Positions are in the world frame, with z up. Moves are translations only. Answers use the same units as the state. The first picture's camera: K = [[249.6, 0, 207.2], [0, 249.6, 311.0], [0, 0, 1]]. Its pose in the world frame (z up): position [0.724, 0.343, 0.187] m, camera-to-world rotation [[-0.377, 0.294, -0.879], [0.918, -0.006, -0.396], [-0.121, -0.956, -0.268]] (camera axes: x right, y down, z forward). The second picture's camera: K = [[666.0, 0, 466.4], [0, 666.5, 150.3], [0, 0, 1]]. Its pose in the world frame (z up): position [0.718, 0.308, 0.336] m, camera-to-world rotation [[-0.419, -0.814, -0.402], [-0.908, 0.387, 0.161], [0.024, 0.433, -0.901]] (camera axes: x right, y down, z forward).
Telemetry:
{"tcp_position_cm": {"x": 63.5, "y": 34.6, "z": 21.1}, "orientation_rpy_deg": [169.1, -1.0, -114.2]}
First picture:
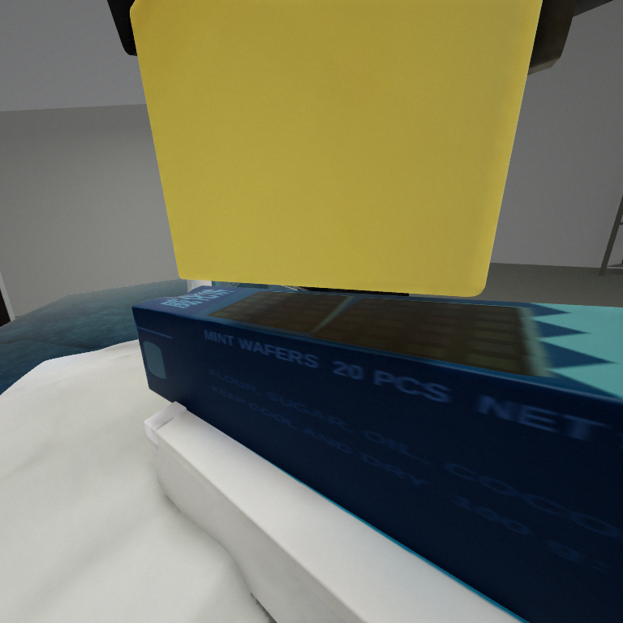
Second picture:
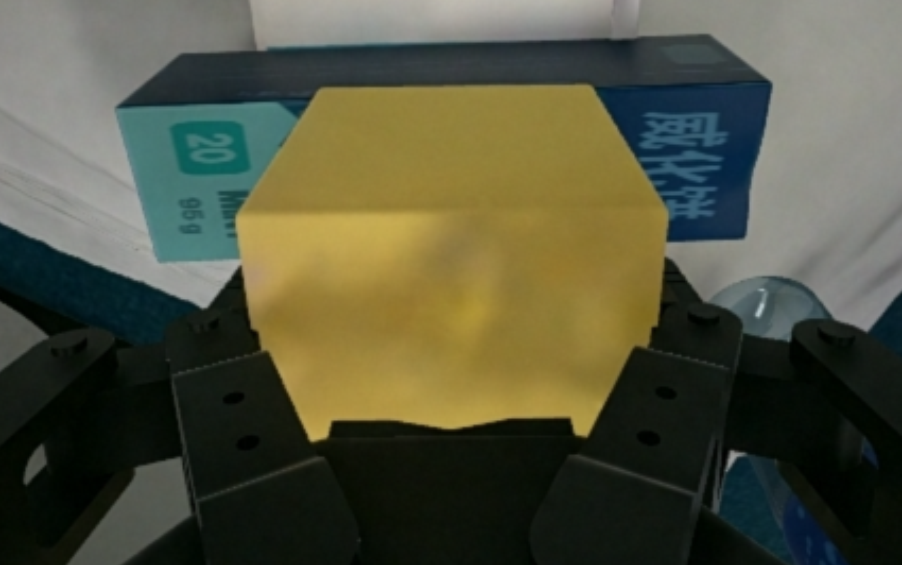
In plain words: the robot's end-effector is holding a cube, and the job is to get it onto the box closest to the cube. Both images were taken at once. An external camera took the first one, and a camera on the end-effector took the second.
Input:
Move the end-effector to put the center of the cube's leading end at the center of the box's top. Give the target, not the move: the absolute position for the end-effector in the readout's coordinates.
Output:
{"x": 63.6, "y": 34.8, "z": 19.3}
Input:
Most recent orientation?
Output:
[169.1, -1.0, -114.2]
